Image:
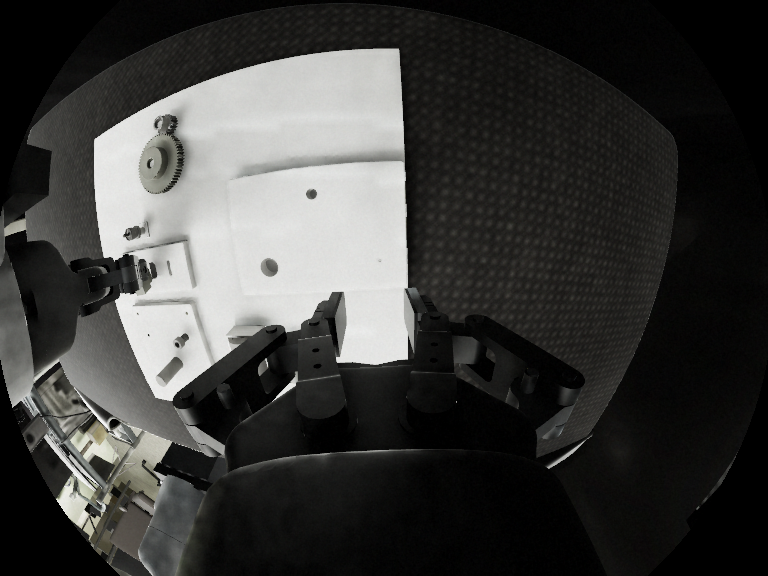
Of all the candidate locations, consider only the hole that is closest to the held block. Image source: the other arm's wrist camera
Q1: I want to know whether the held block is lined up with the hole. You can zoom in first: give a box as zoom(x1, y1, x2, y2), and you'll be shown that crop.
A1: zoom(90, 220, 190, 320)
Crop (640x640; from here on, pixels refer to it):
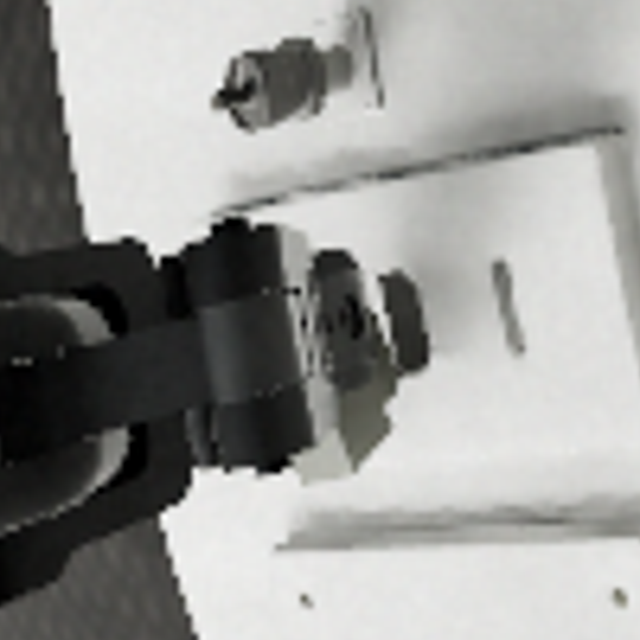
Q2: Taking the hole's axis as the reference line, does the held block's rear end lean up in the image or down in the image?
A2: Down
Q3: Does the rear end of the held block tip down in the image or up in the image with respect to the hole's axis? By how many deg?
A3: Down, 12°
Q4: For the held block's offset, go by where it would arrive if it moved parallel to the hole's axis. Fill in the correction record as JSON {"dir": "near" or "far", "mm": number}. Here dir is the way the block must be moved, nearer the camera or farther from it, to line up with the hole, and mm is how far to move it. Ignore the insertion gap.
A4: {"dir": "near", "mm": 5}
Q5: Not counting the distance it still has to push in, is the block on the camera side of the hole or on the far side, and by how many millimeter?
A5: On the far side, 5 mm.
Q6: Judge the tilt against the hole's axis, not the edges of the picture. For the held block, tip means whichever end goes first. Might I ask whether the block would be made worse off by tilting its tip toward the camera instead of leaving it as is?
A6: No
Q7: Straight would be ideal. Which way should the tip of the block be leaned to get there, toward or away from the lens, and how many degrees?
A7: Toward the lens, 12°
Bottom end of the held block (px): [372, 352]
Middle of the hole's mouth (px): [405, 322]
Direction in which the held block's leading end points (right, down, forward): [-0.29, -0.46, 0.84]
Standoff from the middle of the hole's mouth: 6 mm
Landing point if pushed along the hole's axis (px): [394, 341]
